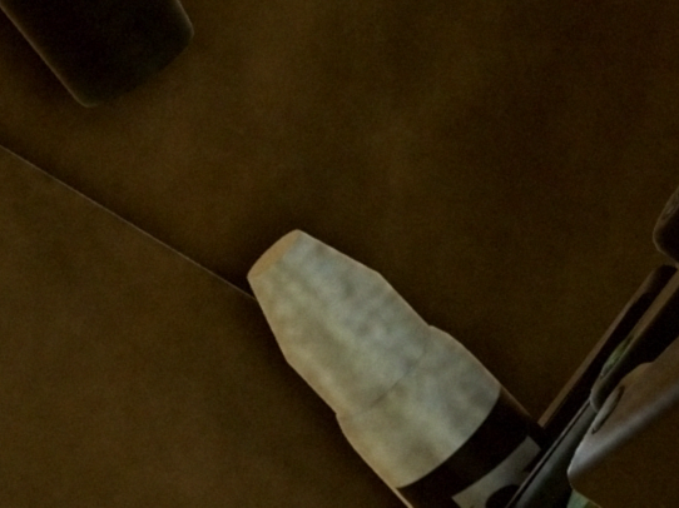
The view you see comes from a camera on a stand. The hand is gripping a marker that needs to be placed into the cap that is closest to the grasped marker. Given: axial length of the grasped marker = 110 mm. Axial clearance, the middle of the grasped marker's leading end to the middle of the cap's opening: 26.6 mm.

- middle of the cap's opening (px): [136, 65]
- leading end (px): [273, 254]
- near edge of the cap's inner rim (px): [145, 78]
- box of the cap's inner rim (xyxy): [81, 27, 191, 104]
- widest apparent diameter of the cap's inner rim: 130 px
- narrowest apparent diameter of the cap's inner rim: 31 px
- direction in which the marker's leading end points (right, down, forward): [-0.68, -0.72, -0.12]
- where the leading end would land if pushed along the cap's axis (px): [145, 64]
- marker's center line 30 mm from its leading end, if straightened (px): [413, 462]
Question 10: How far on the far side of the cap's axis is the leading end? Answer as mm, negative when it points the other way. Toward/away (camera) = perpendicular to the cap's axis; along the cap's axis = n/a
-1.7
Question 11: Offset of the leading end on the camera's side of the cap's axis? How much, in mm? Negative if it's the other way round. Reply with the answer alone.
1.7
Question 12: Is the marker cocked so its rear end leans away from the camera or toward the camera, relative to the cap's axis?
toward
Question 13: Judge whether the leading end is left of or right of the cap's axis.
right
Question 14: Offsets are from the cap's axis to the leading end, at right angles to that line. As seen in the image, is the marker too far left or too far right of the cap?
Too far right
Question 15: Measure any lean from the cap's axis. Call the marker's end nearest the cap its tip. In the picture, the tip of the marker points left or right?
left
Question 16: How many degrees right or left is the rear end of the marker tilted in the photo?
9° right.
